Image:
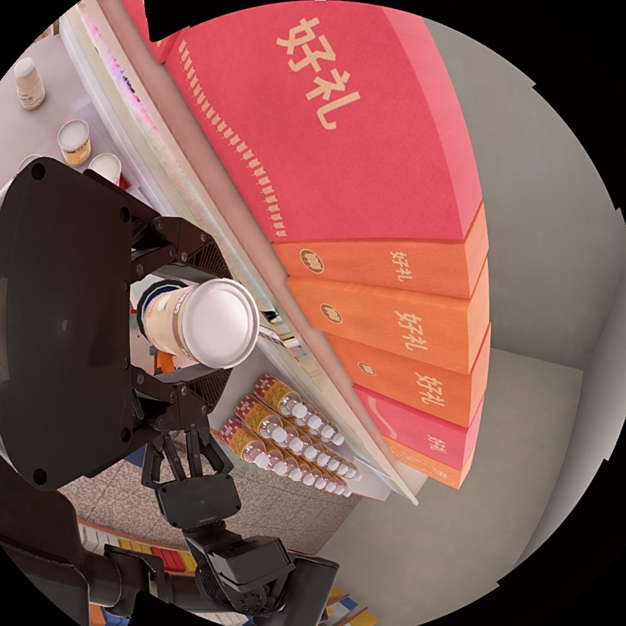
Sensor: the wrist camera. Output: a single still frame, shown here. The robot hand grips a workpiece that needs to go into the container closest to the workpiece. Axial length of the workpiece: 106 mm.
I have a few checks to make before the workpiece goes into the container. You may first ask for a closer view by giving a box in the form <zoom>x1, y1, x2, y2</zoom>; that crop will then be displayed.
<zoom>100, 240, 250, 390</zoom>
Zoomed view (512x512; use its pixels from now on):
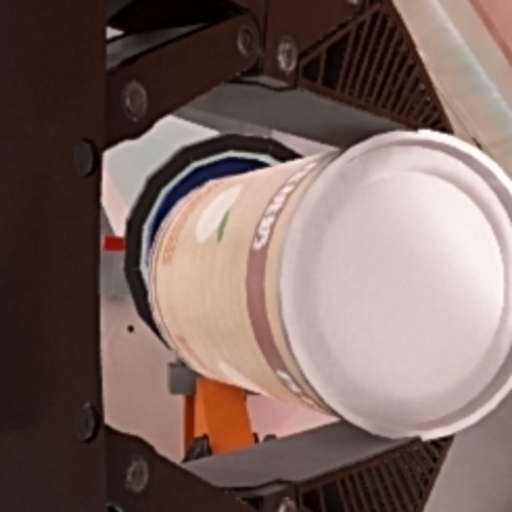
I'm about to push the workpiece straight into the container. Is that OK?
No. Tilt the workpiece's rear end 9 deg left and 10 deg down in the image, pivoting on its leading end. Shift the workpiece 5.1 mm right and 0.8 mm up in the image. Then push it straight in.
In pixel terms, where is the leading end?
(244,280)
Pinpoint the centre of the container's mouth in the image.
(237,253)
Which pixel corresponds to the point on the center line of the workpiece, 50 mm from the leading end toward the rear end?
(310,282)
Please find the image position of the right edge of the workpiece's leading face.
(334,263)
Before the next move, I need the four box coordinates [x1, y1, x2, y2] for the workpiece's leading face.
[147, 175, 334, 383]
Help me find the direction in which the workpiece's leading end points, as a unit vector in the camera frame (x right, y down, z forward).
[-0.76, 0.02, 0.65]
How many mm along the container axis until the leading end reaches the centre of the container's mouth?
Unclear from this far: roughly 14 to 47 mm. A closer look would settle it.
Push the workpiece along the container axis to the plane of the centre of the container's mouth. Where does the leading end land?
(223,258)
